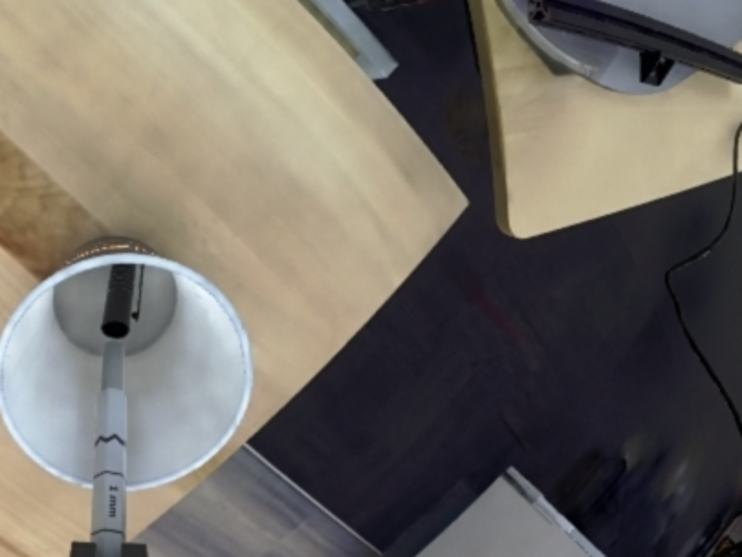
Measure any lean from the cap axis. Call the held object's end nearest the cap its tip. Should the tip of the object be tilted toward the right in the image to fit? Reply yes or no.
yes
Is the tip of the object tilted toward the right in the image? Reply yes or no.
no
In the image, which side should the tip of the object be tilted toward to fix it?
Right
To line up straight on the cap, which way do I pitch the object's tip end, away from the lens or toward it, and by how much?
Toward the lens, 9.3°
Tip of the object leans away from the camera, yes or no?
Yes
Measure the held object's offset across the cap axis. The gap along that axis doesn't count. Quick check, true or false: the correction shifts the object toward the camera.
True
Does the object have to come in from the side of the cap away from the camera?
Yes
